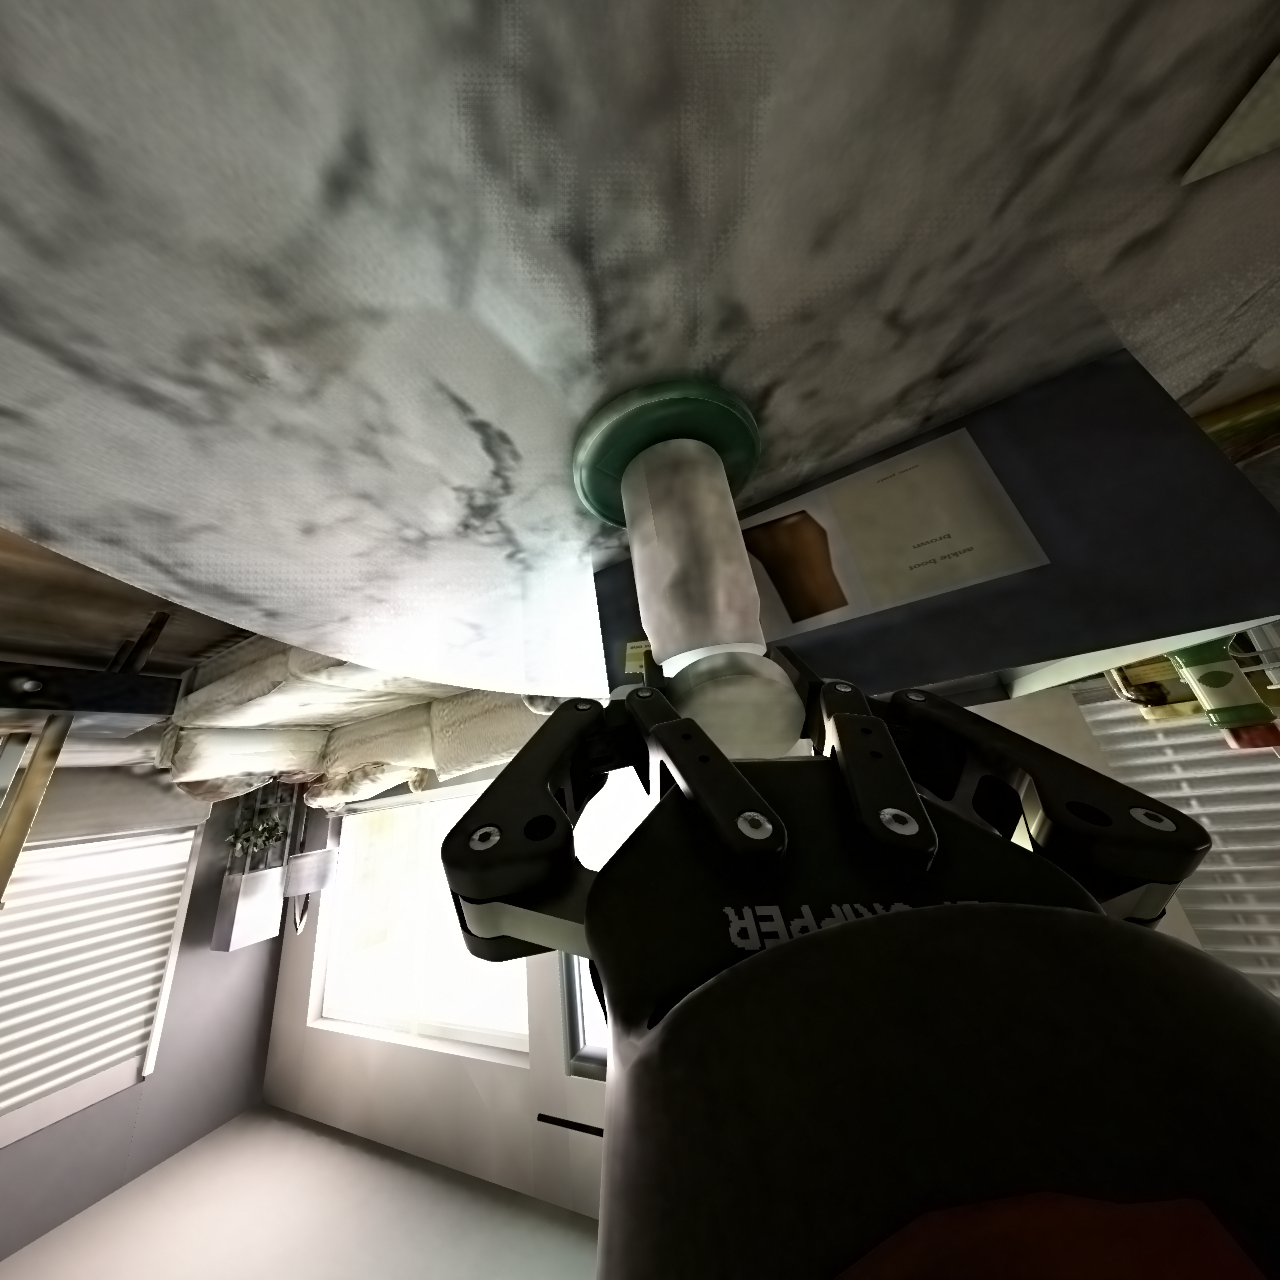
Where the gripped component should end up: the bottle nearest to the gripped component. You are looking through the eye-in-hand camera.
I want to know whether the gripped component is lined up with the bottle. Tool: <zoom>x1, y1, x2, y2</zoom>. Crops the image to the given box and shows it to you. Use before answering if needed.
<zoom>620, 580, 850, 810</zoom>
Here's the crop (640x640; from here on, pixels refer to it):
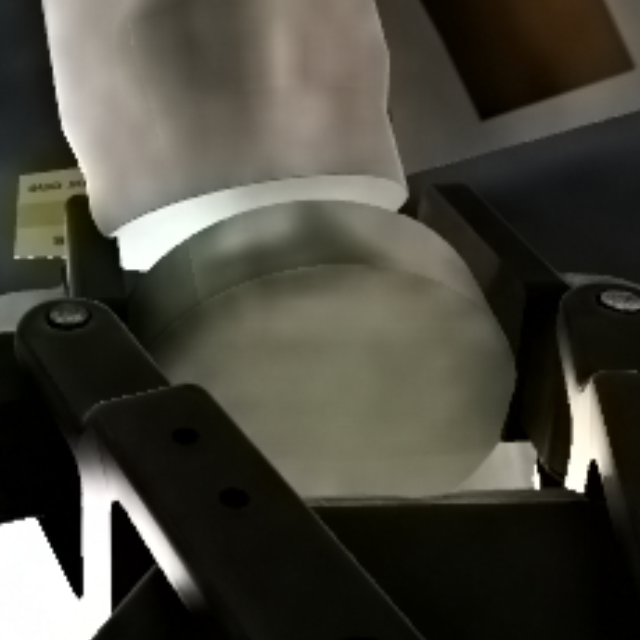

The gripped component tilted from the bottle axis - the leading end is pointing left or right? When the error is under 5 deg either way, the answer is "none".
none

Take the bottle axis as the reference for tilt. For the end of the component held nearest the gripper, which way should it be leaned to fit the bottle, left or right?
left

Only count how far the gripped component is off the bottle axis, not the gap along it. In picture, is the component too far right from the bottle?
Yes

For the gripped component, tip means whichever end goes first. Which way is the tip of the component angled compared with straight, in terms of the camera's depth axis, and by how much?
Away from the camera, 38°

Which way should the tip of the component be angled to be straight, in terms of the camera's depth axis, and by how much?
Toward the camera, 38°
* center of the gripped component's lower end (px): x=293, y=349
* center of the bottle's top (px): x=250, y=229
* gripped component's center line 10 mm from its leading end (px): x=310, y=403
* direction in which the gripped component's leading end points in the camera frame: [-0.02, -0.55, 0.84]
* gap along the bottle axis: 17.6 mm
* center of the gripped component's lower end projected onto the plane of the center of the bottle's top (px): x=267, y=225
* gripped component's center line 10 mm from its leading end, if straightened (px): x=310, y=424
